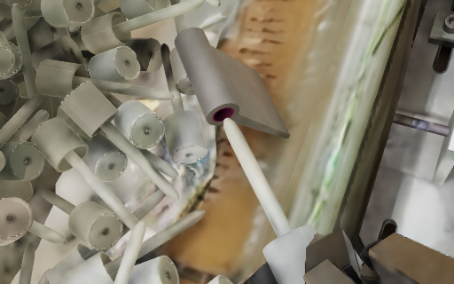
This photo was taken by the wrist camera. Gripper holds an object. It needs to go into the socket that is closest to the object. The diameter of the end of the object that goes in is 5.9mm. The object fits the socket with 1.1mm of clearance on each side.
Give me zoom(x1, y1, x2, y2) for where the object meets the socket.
zoom(160, 80, 270, 190)
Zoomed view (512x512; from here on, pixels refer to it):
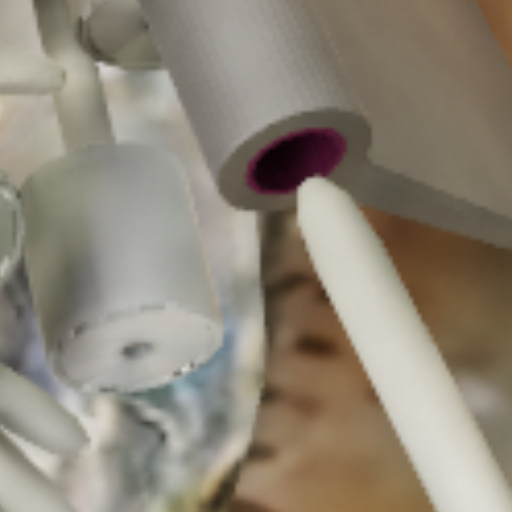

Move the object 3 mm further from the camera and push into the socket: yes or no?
No. Swing the object's back end 3° to the left and 3° nearer to the camera, pivoting on its leading end. Then make that move, and slide it straight in.

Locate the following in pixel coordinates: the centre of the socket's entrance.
[295, 161]

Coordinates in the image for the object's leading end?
[309, 181]

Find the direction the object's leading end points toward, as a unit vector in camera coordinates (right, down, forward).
[-0.40, -0.81, 0.43]

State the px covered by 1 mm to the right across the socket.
11.5

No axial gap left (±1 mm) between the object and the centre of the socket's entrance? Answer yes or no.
no

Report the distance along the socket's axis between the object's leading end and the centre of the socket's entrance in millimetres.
4 mm

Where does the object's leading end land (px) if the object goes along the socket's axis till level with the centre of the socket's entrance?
[293, 144]
